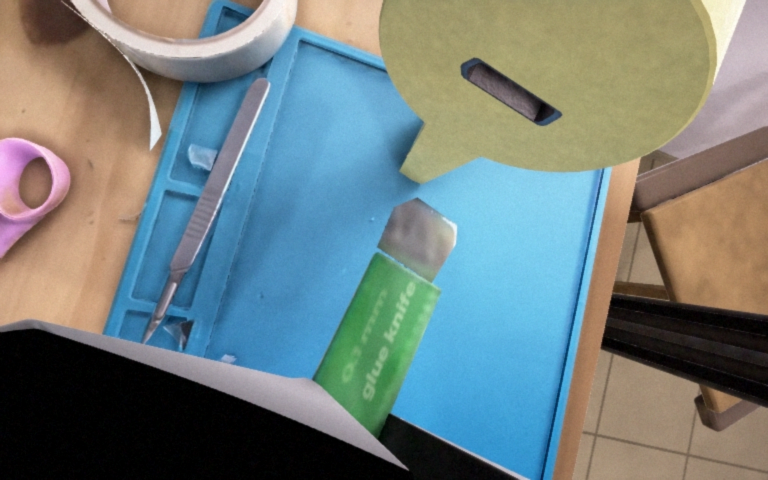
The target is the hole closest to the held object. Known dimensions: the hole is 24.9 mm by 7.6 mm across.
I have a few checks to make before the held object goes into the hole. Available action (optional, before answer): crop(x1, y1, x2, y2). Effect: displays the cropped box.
crop(280, 0, 730, 450)
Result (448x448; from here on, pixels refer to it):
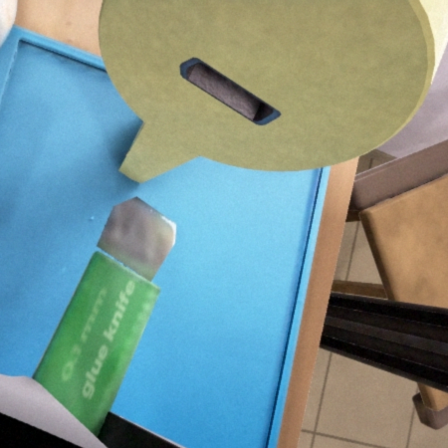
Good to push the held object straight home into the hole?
No. Shift the held object 4 mm right and 10 mm to the near side. Then push it straight in.
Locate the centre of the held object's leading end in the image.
[155, 206]
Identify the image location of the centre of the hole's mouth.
[227, 92]
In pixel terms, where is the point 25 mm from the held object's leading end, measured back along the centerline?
[116, 288]
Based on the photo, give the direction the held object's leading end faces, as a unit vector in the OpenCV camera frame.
[0.44, -0.89, 0.14]
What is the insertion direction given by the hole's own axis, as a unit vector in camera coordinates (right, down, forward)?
[0.45, -0.89, 0.12]
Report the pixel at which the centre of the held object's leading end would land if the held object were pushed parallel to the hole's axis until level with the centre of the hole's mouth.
[203, 108]
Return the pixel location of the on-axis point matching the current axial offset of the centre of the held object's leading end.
[174, 203]
